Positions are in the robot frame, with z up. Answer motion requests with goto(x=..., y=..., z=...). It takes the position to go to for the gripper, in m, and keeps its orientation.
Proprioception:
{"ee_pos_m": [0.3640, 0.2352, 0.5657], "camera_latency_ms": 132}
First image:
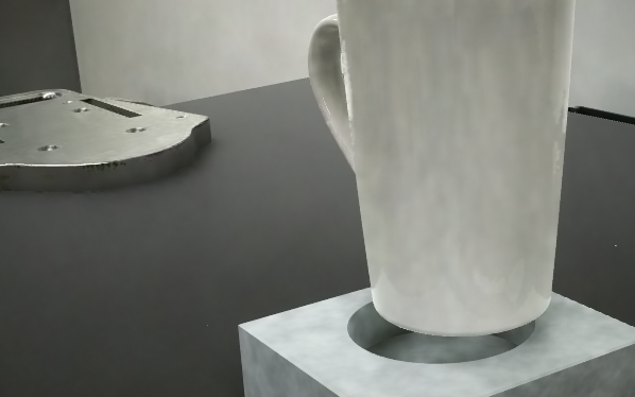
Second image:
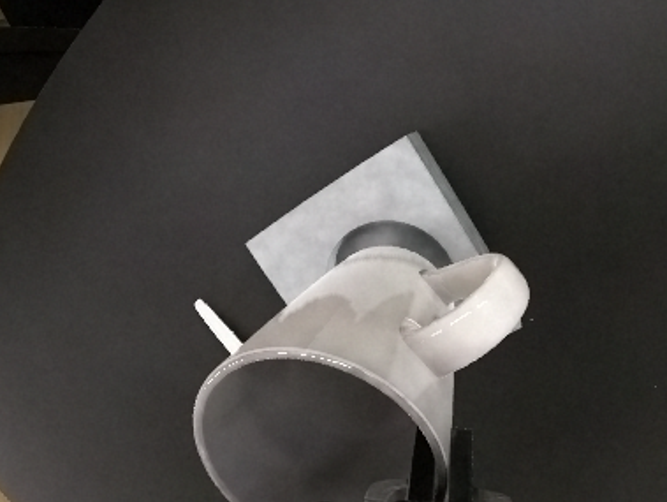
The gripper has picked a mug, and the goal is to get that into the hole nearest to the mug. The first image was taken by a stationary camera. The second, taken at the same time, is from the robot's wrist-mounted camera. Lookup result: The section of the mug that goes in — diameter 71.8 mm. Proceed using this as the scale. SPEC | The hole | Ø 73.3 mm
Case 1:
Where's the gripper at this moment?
[0.3640, 0.2352, 0.5657]
